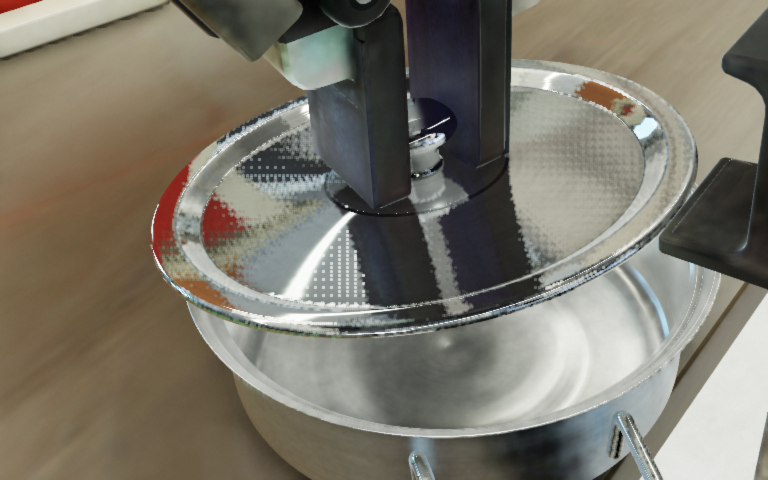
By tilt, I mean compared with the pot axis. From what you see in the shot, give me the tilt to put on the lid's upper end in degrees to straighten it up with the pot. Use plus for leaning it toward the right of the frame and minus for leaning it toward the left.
6°
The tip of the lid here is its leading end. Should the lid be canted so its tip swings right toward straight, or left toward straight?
Left
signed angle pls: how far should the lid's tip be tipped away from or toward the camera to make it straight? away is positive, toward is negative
+8°
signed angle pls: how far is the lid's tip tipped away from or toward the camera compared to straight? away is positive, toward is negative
-8°
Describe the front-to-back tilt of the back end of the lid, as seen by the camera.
Leaning away from the camera
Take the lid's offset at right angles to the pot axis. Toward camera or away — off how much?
2.1 mm away from the camera.
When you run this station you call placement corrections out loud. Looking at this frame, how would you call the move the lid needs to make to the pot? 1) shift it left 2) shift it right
2
